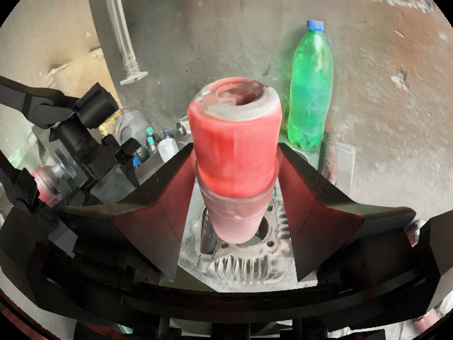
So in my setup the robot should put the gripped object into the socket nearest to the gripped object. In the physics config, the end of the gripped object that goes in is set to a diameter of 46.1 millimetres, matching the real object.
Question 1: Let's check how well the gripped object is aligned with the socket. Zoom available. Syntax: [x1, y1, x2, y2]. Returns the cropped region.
[130, 30, 390, 290]
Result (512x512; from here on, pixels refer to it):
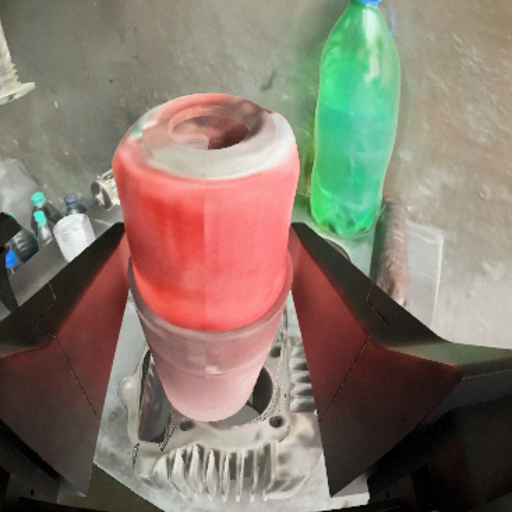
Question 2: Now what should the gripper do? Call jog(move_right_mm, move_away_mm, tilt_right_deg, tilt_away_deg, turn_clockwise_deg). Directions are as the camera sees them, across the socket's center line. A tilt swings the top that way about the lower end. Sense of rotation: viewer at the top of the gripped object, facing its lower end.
jog(11.9, 7.4, -4, 11, 0)
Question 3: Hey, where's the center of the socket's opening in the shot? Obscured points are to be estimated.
[231, 387]
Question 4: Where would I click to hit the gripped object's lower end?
[208, 377]
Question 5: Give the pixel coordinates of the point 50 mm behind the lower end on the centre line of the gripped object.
[209, 335]
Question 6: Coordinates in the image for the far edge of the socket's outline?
[227, 354]
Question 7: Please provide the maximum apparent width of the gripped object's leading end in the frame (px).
90 px
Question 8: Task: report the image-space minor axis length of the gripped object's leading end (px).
84 px
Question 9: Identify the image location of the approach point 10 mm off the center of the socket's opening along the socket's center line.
[230, 379]
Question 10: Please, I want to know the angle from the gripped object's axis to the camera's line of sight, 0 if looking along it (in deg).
19.3°
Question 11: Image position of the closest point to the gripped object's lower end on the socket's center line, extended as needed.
[229, 363]
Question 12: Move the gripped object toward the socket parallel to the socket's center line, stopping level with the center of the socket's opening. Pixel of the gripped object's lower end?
[212, 401]
